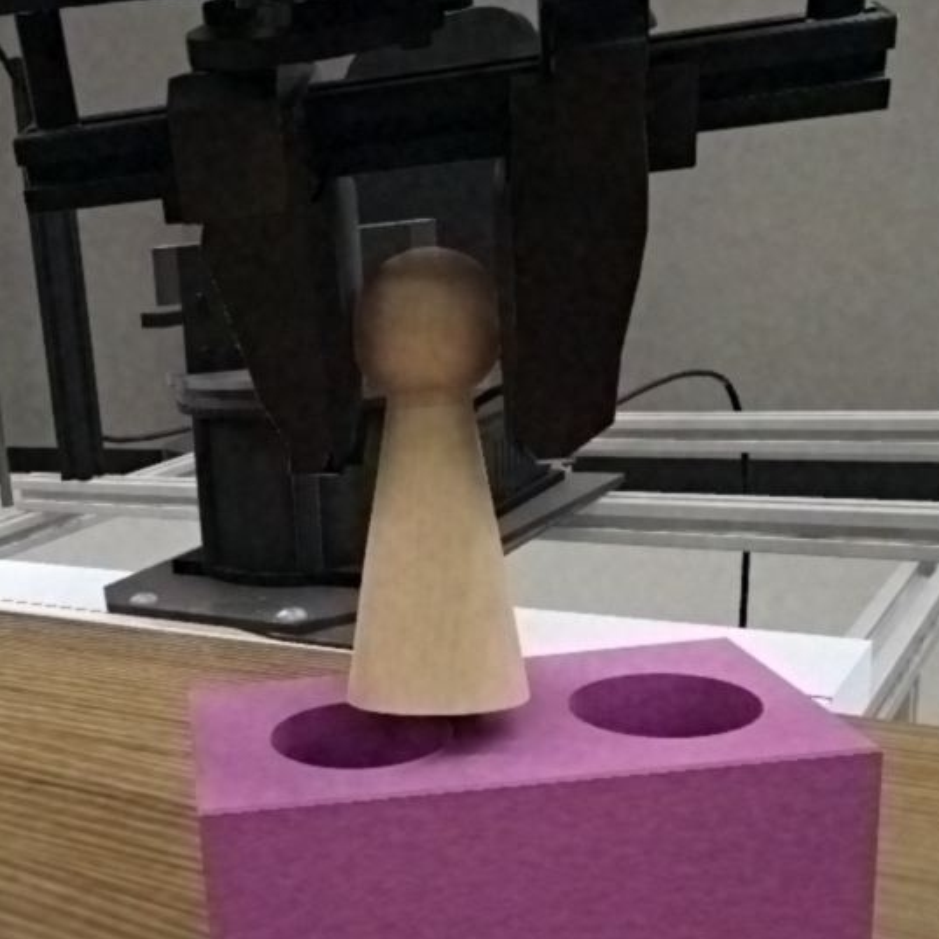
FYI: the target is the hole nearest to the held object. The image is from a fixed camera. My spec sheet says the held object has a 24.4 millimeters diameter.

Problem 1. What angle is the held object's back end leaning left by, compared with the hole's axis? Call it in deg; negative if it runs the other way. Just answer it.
-1
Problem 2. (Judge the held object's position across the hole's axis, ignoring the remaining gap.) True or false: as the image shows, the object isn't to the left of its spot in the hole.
True
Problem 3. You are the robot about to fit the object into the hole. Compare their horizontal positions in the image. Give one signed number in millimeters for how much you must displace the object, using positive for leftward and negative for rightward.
+10.7 mm
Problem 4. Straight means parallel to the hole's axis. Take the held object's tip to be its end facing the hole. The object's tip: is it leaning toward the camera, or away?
toward
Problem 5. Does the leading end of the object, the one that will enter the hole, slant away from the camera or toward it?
toward
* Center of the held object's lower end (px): [437, 699]
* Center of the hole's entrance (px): [360, 732]
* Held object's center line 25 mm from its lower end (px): [432, 516]
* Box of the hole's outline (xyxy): [269, 701, 452, 768]
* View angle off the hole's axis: 68°
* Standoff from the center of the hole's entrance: 4.7 mm
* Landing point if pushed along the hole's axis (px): [438, 731]
